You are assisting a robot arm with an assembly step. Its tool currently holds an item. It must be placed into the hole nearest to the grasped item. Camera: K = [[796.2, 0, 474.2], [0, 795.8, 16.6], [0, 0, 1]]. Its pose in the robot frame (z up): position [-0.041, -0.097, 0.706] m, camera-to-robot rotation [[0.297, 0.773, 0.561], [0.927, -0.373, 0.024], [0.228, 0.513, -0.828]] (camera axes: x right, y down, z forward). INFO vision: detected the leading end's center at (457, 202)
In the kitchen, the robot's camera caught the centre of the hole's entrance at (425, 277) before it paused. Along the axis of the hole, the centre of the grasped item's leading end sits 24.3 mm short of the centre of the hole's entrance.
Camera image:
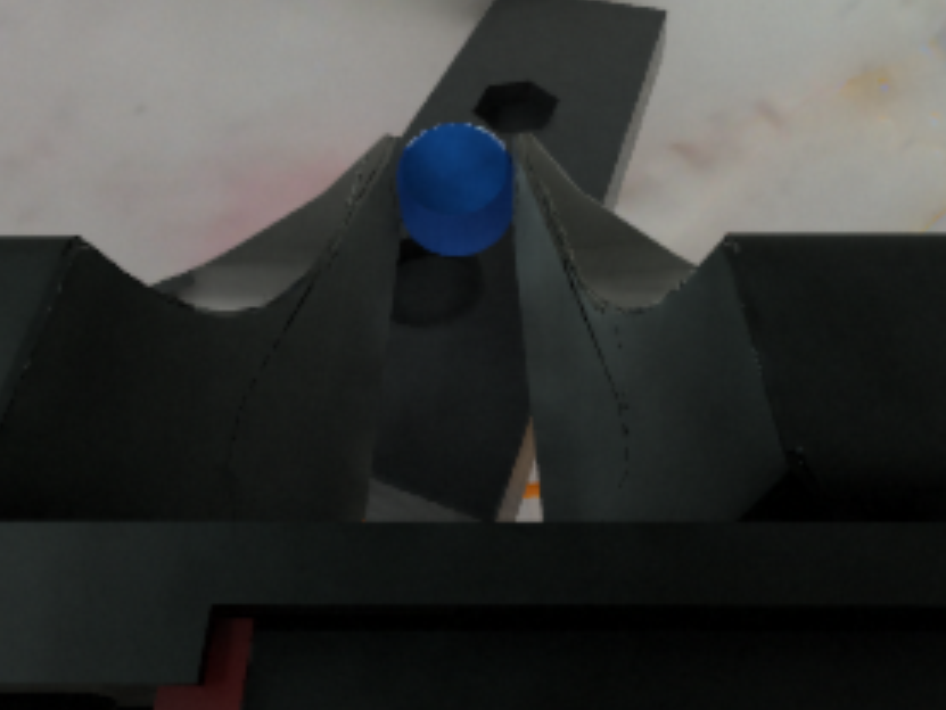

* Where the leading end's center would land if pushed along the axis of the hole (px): (465, 287)
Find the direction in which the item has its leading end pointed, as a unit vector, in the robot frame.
[0.94, -0.21, -0.26]
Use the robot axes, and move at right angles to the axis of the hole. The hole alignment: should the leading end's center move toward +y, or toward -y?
-y
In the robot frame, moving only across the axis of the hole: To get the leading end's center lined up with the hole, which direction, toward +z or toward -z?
-z
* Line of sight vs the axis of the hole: 40°
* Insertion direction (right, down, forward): [0.06, 0.84, 0.54]
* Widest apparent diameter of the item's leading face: 114 px
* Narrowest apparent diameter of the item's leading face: 101 px
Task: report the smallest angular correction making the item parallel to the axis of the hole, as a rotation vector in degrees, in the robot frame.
[-4, -15, -2]
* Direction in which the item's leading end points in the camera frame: [0.03, 0.67, 0.74]
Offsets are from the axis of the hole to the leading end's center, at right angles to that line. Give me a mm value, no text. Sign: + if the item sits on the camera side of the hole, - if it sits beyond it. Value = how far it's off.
4
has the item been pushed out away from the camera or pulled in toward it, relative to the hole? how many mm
pulled in toward the camera, 4 mm
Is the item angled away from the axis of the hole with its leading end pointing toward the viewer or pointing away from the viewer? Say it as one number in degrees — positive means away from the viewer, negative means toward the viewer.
15
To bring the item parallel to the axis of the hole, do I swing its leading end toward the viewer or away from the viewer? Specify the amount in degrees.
Toward, 15°
